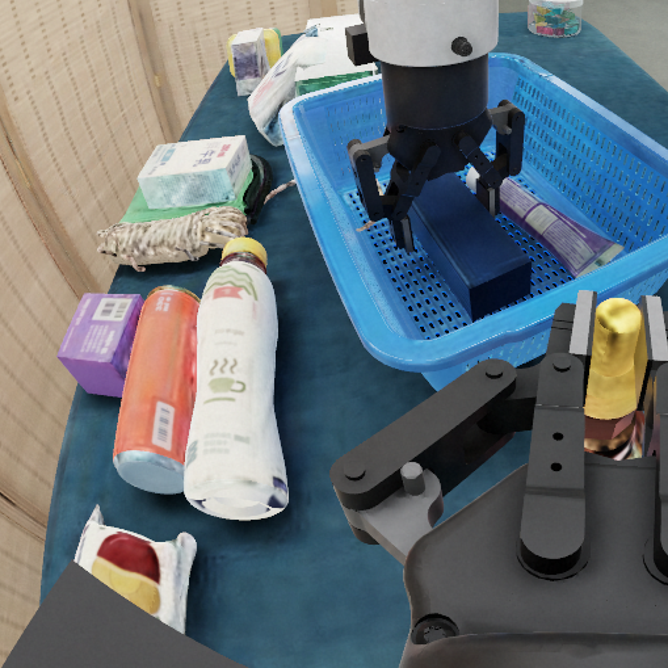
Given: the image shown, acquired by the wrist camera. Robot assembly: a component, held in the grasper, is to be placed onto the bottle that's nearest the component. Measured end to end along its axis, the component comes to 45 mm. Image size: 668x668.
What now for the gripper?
Tilt the component's back end 3° further from the camera, pivoting on its leading end. Shift the component 4.1 mm nearer to the camera. Then guide it straight on.
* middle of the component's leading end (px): [604, 382]
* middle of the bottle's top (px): [601, 393]
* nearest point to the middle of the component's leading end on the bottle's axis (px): [602, 390]
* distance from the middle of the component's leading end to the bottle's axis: 4.1 mm
